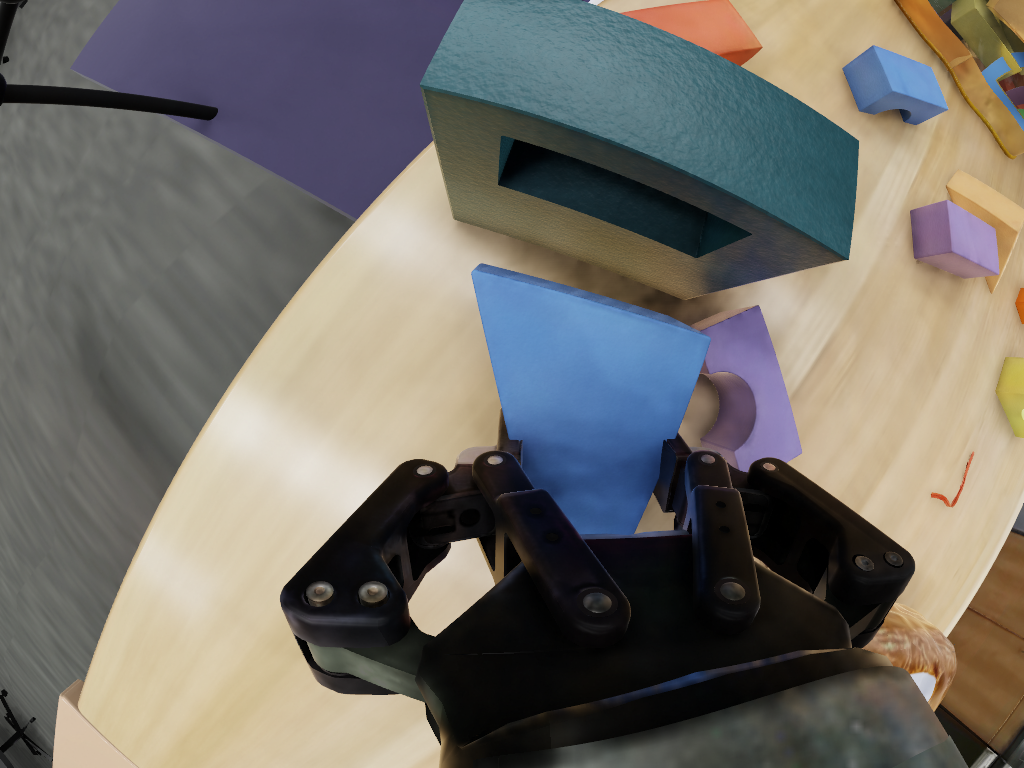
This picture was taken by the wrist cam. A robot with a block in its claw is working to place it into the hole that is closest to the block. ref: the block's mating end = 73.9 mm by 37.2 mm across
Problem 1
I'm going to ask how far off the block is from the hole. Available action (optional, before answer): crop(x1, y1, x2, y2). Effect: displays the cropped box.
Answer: crop(340, 20, 900, 580)
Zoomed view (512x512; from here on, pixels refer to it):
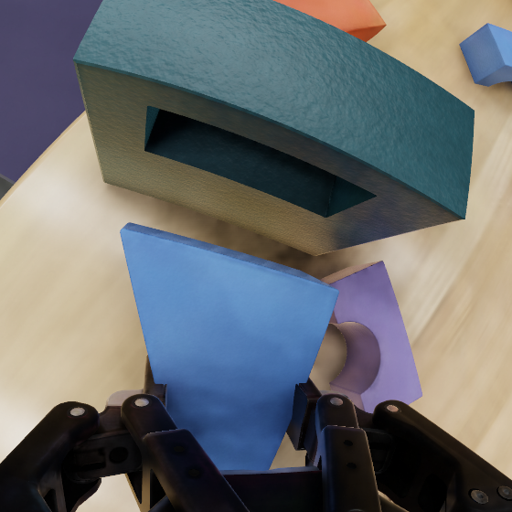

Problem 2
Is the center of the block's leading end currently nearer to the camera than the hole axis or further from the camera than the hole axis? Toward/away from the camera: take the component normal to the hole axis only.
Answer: further

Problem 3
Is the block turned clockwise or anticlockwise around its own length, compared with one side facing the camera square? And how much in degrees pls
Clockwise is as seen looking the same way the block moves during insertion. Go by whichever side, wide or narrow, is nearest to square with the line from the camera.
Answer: 12 degrees clockwise

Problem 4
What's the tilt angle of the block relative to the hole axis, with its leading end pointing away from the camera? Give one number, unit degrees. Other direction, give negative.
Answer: -14

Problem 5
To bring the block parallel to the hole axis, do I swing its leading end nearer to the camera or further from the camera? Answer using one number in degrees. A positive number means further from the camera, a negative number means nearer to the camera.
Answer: +14

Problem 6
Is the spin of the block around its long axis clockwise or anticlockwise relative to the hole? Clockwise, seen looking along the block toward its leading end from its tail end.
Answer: clockwise
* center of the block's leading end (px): (227, 251)
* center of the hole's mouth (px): (252, 167)
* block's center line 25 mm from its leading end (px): (207, 318)
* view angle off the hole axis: 67 degrees
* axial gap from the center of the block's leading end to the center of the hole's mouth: 29 mm
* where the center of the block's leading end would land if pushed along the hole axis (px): (249, 177)
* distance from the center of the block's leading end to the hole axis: 10 mm
